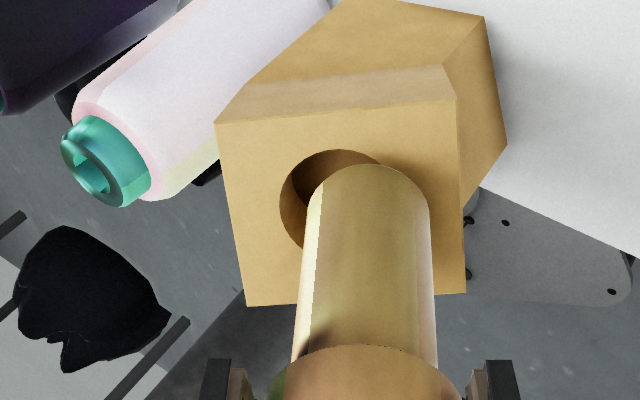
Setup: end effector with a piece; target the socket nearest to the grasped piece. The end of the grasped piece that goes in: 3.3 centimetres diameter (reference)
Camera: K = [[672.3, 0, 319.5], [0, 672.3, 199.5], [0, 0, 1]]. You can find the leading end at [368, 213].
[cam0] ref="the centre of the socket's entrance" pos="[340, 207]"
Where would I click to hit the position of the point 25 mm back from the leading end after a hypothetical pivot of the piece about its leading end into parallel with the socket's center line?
[366, 254]
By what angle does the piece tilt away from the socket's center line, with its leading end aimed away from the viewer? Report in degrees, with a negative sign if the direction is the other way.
-10
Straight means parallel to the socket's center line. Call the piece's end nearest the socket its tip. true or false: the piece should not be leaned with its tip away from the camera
false
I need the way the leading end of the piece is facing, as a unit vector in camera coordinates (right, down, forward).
[0.07, -0.53, 0.85]
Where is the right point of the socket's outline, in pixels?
[401, 212]
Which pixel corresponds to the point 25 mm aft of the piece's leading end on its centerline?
[366, 269]
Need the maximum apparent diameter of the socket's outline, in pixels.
122
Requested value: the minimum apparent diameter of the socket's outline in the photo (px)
112
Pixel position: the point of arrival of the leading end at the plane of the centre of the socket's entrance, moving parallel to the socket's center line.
[368, 208]
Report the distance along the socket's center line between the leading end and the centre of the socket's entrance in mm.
3 mm
